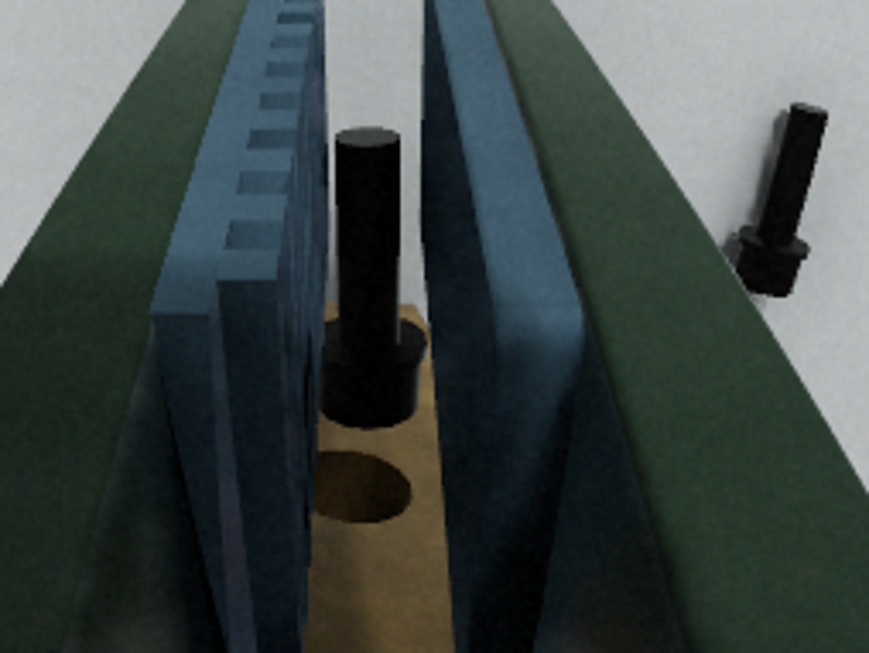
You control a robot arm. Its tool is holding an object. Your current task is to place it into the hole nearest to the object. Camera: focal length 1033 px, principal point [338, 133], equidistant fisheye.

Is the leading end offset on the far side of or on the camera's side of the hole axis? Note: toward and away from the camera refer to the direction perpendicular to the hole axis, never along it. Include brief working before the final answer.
Leading end at [368, 402], hole at [351, 485]
Gap along the axis ≈ 10.4 mm
Pushed straight in, it lands at [350, 501]
Its miss has a component of 16.6 px towards the camera
Scale that way ≈ 6.51 px/mm
Offset = 16.6 / 6.51 = 2.5 mm
Final answer: Camera's side
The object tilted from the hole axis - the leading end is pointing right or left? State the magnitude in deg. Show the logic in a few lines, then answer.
Leading end at [368, 402]
20 mm back along its center line: [367, 174]
If it were straight, that would be at [409, 177]
The difference has a component of 41.2 px left
At about 13.26 px/mm, that's 41.2 / 13.26 = 3.1 mm
Its back end leans asin(3.1 / 20) = 9° that way, so its leading end points right
Final answer: Right, 9 deg
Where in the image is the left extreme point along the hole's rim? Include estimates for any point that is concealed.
[289, 473]
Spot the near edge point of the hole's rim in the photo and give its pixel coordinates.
[344, 522]
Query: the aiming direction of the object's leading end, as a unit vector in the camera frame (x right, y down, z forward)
[0.01, 0.96, 0.28]
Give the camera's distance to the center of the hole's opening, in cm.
9.4 cm
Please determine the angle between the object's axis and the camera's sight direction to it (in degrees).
59 deg
